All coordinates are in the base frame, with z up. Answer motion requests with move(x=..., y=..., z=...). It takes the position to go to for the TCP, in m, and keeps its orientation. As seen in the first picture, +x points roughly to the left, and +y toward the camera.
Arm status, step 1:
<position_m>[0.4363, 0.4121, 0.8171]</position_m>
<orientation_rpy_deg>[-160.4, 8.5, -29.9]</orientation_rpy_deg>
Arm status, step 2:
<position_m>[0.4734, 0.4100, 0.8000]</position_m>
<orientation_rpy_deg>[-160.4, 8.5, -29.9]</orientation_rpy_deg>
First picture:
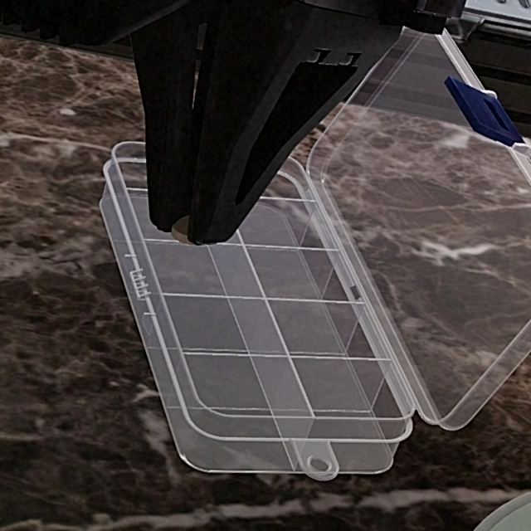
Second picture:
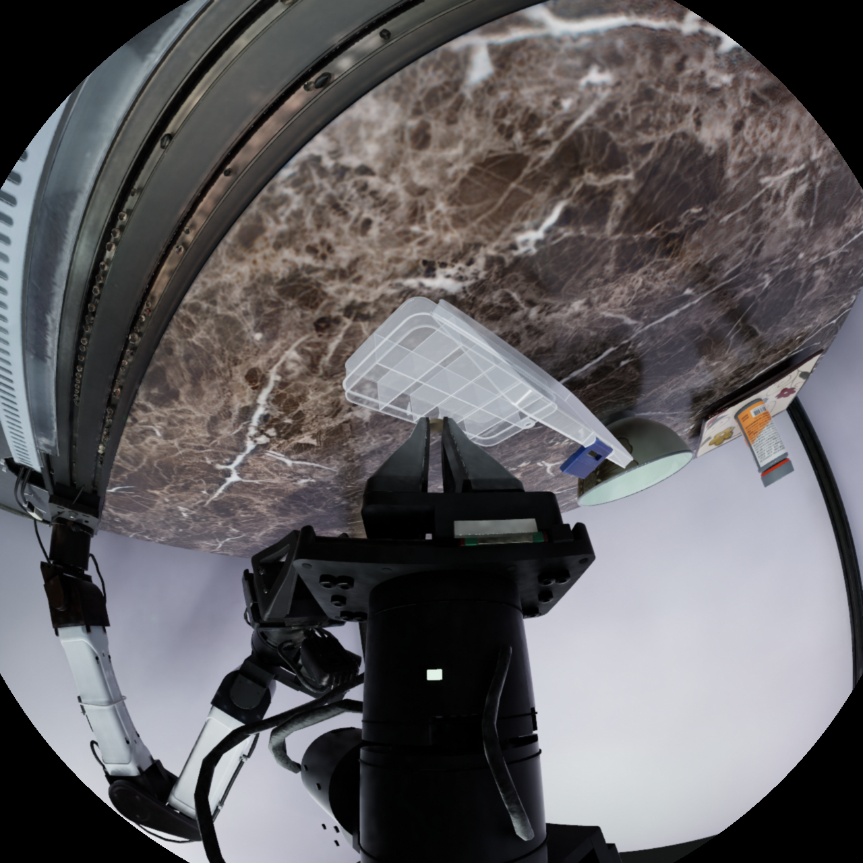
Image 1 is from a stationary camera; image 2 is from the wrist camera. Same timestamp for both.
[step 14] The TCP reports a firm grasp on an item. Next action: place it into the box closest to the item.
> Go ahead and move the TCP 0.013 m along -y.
move(x=0.4734, y=0.3970, z=0.8000)
